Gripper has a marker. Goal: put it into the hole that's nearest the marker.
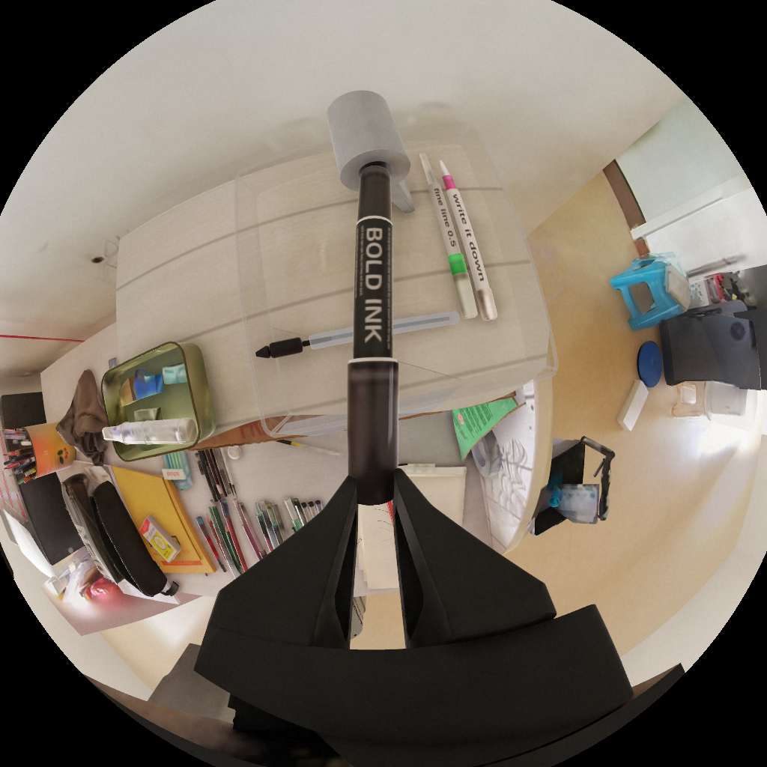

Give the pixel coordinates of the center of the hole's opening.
(375, 172)
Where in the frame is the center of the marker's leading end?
(376, 172)
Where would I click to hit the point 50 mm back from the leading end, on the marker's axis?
(374, 261)
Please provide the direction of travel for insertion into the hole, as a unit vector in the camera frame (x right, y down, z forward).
[-0.21, -0.98, -0.04]
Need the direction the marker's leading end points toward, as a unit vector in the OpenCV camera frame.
[0.00, -1.00, 0.02]
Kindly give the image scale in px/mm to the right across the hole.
2.0
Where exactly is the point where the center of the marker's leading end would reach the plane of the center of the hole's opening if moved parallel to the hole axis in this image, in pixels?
(374, 165)
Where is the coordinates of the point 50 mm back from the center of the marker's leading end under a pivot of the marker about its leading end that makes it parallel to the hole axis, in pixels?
(400, 261)
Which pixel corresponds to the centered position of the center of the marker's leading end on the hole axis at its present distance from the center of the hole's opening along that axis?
(377, 178)
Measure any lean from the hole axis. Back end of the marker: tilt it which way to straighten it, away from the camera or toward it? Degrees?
Away from the camera, 5°
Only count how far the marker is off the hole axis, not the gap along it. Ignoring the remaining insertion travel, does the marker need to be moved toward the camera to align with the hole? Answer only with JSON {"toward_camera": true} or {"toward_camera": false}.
{"toward_camera": false}
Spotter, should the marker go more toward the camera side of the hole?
No
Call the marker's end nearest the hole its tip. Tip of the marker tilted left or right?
Right
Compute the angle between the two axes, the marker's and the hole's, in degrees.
13 degrees
